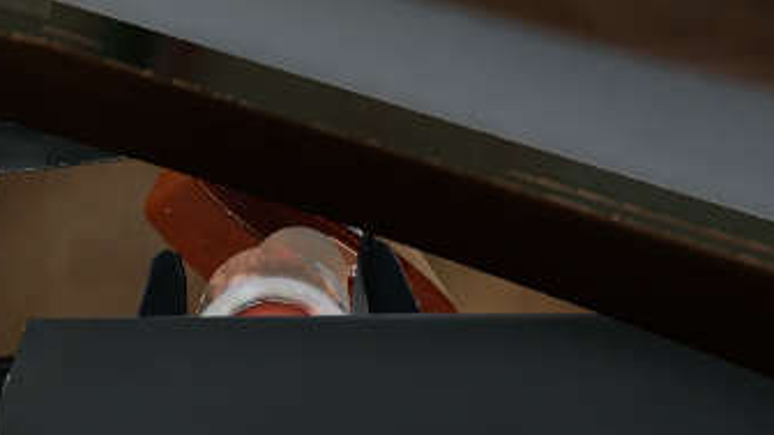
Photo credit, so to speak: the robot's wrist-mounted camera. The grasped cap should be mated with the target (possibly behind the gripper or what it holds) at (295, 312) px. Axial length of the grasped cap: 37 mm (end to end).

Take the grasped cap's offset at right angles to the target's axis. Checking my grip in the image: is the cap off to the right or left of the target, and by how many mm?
Left, 4.1 mm

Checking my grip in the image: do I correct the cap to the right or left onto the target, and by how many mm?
Right, 4.1 mm

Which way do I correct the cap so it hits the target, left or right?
right
